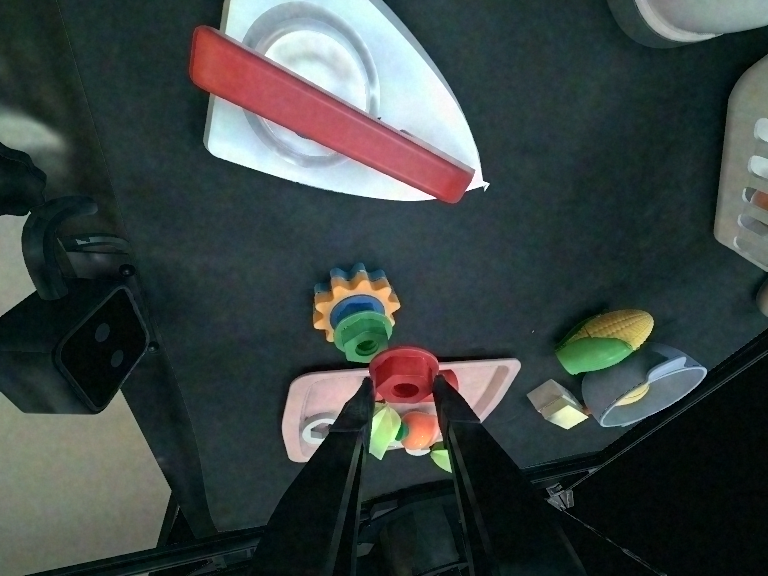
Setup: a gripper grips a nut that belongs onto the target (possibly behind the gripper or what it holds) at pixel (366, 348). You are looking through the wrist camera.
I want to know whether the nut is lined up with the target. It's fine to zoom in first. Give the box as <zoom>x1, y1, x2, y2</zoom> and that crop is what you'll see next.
<zoom>300, 260, 460, 420</zoom>
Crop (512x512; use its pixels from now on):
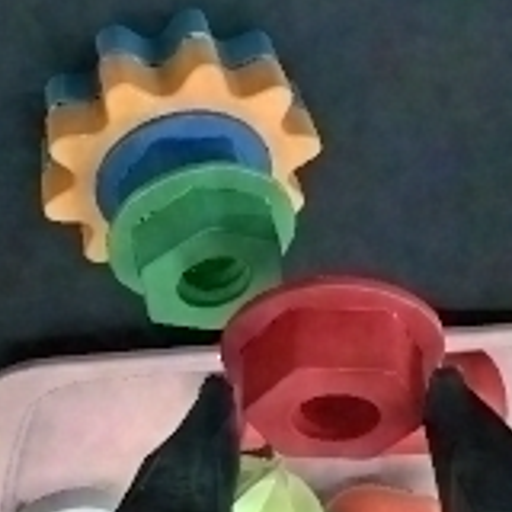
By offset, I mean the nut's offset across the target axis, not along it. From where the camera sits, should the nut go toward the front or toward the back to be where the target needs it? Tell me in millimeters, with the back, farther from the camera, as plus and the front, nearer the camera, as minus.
+2 mm
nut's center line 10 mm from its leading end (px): [334, 402]
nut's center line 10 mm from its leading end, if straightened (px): [351, 399]
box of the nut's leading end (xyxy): [220, 274, 443, 402]
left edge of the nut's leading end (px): [222, 354]
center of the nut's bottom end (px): [331, 343]
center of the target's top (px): [214, 283]
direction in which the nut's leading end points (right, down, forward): [0.00, -0.66, 0.75]
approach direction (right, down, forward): [-0.24, -0.61, 0.76]
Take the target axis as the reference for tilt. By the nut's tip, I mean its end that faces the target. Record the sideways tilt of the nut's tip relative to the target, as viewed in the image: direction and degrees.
Right, 14°
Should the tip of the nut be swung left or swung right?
It should be swung left.
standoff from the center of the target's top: 20 mm
